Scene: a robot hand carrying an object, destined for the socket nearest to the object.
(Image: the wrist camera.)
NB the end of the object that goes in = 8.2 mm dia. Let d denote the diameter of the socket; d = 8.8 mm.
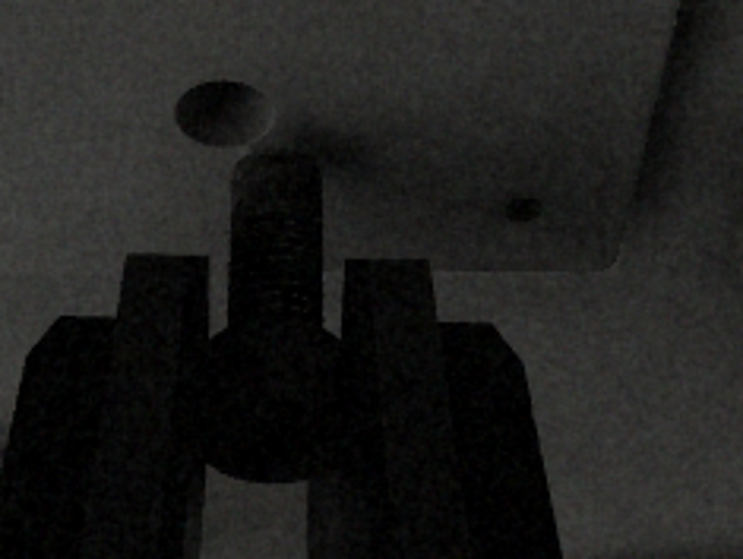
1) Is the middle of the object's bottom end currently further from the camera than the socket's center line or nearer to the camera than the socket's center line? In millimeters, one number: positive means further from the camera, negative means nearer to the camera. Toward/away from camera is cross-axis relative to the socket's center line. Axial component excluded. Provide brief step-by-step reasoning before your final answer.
Leading end at [277, 176], socket at [225, 115]
Gap along the axis ≈ 4.4 mm
Pushed straight in, it lands at [277, 140]
Its miss has a component of 24.0 px further from the camera
Scale that way ≈ 7.28 px/mm
Offset = 24.0 / 7.28 = 3.3 mm
So: 3.3

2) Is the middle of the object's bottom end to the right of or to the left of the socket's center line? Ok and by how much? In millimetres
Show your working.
Leading end at [277, 176], socket at [225, 115]
Gap along the axis ≈ 4.4 mm
Pushed straight in, it lands at [277, 140]
Its miss has a component of 52.7 px to the right
Scale that way ≈ 10.86 px/mm
Offset = 52.7 / 10.86 = 4.9 mm
So: right, 4.9 mm
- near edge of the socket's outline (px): [225, 81]
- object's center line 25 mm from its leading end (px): [274, 409]
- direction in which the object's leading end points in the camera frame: [-0.02, -0.71, 0.71]
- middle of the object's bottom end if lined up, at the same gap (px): [223, 151]
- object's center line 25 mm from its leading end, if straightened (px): [275, 409]
